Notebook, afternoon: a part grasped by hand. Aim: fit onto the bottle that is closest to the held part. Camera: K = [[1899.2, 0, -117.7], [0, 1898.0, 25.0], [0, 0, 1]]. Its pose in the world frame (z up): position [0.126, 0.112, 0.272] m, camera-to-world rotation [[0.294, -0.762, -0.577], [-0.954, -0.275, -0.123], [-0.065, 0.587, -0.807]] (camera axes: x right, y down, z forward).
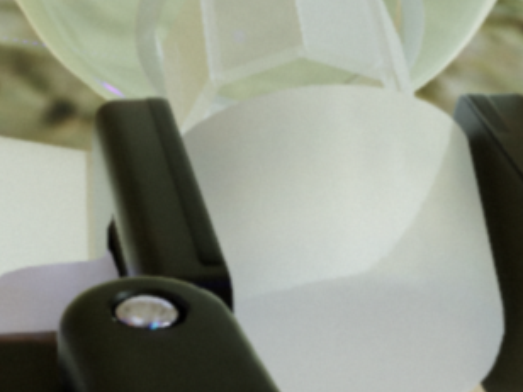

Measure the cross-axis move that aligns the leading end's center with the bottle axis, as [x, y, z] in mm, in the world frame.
[-0.3, 0.5, 0.0]
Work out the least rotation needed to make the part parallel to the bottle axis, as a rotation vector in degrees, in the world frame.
[-8, 14, 0]
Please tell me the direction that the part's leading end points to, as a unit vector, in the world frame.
[0.23, 0.13, -0.96]
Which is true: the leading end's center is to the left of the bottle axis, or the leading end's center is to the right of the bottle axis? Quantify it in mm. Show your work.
Leading end at (310, 177), bottle at (297, 144)
Gap along the axis ≈ 4.7 mm
Pushed straight on, it lands at (304, 143)
Its miss has a component of 6.6 px to the right
Scale that way ≈ 11.22 px/mm
Offset = 6.6 / 11.22 = 0.6 mm
Answer: 0.6 mm right
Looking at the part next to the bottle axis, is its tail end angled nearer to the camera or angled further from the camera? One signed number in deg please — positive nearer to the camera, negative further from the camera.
-16
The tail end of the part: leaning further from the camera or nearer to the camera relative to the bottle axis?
Further
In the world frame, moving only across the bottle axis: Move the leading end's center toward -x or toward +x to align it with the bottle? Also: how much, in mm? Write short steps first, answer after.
Move to the right ≈ -0.6 mm, along [0.53, -0.85, 0.00]
Move further from the camera ≈ 0.0 mm, along [-0.85, -0.53, 0.00]
x: -0.6 × 0.53 + 0.0 × -0.85 = -0.3 mm
Answer: 0.3 mm -x
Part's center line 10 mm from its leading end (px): (326, 273)
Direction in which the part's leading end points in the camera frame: [0.01, -0.78, 0.63]
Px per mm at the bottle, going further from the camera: 8.4
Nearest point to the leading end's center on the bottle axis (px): (303, 177)
